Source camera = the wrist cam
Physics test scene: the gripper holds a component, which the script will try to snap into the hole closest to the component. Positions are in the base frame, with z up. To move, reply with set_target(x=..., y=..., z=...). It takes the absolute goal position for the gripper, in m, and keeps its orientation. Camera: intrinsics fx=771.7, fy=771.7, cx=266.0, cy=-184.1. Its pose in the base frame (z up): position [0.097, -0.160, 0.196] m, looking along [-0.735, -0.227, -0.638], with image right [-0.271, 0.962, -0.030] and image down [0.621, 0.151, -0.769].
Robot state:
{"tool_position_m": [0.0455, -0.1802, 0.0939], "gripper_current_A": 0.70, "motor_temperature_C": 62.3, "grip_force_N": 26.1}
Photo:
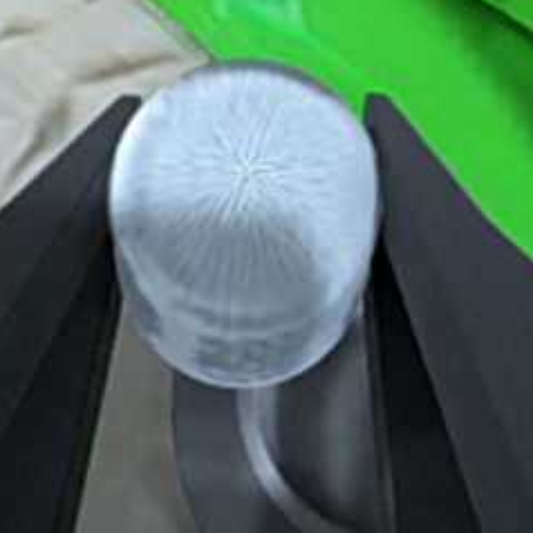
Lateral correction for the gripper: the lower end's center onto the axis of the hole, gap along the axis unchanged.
set_target(x=0.0483, y=-0.1626, z=0.0939)
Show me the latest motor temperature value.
62.3 C
